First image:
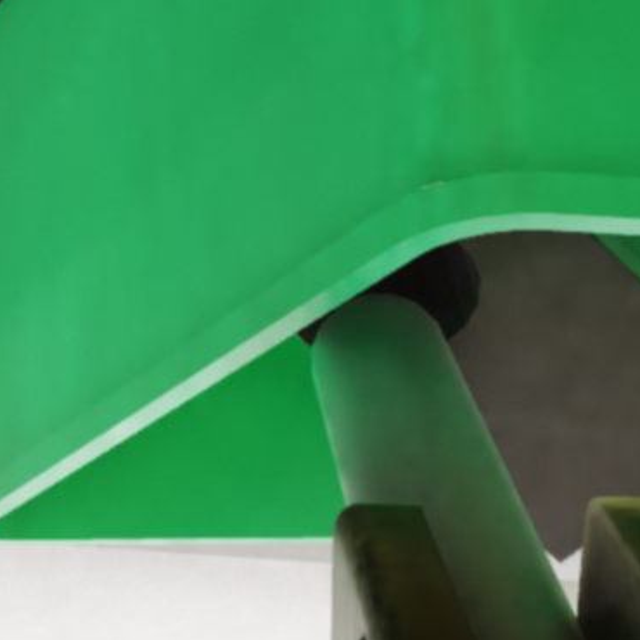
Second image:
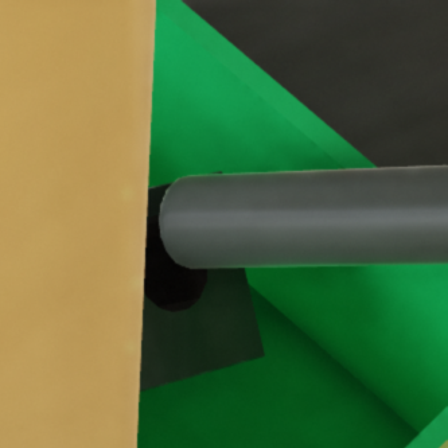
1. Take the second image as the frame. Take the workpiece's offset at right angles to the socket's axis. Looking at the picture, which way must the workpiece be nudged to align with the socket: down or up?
Down

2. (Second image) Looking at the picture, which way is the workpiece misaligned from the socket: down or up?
Up

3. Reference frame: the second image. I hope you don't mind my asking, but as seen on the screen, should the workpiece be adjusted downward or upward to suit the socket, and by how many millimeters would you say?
Downward, 6.4 mm

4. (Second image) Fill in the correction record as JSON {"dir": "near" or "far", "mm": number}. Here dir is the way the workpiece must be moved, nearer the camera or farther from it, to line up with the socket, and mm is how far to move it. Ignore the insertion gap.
{"dir": "far", "mm": 0.8}

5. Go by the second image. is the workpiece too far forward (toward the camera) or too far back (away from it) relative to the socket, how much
too far forward, 0.8 mm

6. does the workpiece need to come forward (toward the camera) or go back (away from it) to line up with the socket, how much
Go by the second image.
back, 0.8 mm

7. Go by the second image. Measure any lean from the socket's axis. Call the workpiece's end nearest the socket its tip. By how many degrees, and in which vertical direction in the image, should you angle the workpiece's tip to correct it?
9° down

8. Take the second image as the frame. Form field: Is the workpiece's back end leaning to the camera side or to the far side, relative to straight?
The back end leans 10° to the far side.

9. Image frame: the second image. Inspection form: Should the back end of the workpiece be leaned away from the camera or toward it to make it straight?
The back end should be leaned 10° toward the camera.

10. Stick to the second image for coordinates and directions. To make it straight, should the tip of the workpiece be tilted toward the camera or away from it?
The tip should be tilted 10° away from the camera.
